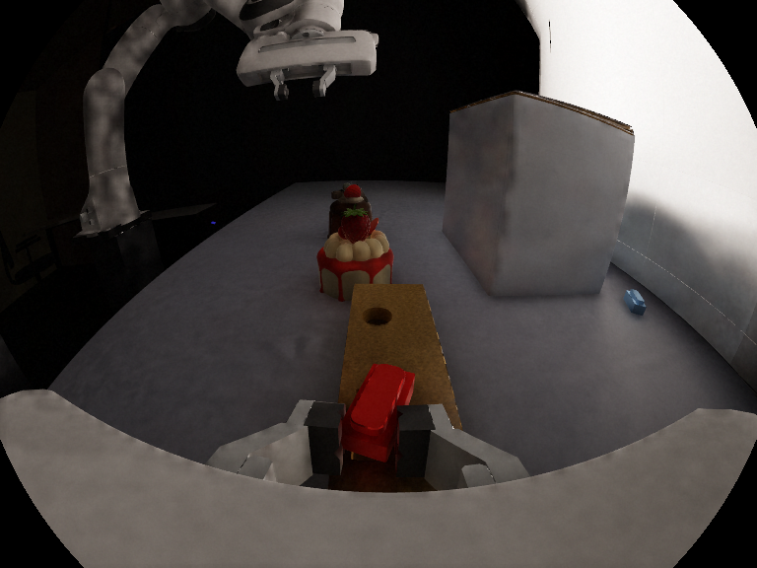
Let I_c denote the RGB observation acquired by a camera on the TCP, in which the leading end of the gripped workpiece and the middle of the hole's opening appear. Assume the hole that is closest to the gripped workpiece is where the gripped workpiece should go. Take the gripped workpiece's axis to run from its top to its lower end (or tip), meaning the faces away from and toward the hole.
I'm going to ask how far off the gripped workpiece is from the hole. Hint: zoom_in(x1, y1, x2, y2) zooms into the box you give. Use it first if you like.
zoom_in(330, 350, 480, 500)
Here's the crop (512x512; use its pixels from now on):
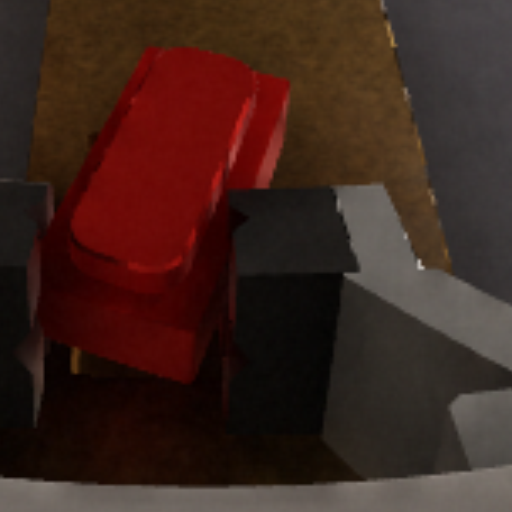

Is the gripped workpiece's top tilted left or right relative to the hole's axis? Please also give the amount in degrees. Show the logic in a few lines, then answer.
Lower end at (167, 232)
10 mm back along its center line: (168, 173)
If it were straight, that would be at (168, 172)
The difference has a component of 0.1 px left
At about 10.76 px/mm, that's 0.1 / 10.76 = 0.0 mm
Its top leans asin(0.0 / 10) = 0° that way
Final answer: 0°

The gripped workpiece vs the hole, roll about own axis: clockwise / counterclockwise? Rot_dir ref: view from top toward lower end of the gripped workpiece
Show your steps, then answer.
Across its lower end, its midline runs from (93, 209) to (243, 253)
Matched to the hole, that would run from (87, 230) to (246, 231)
So it's rolled about 20° clockwise
Final answer: Clockwise

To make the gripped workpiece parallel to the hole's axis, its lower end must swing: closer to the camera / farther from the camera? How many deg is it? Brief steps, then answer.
If it were straight, the gripped workpiece would be seen about 35° from end-on
It's seen about 34° from end-on
Its top leans 35 - 34 = 1° closer to the camera, so its lower end points farther from the camera
Final answer: Closer, 1°

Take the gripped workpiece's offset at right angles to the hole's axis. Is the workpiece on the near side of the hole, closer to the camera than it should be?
Yes

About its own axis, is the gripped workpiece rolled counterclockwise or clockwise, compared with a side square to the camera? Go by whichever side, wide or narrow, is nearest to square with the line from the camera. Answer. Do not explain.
Clockwise

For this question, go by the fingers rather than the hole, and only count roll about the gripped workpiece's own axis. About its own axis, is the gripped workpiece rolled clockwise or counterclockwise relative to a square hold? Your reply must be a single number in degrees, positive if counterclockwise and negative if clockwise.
-19
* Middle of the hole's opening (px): (160, 245)
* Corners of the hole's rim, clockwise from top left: (87, 132), (232, 133), (249, 375), (70, 374)
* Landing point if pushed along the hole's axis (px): (165, 274)
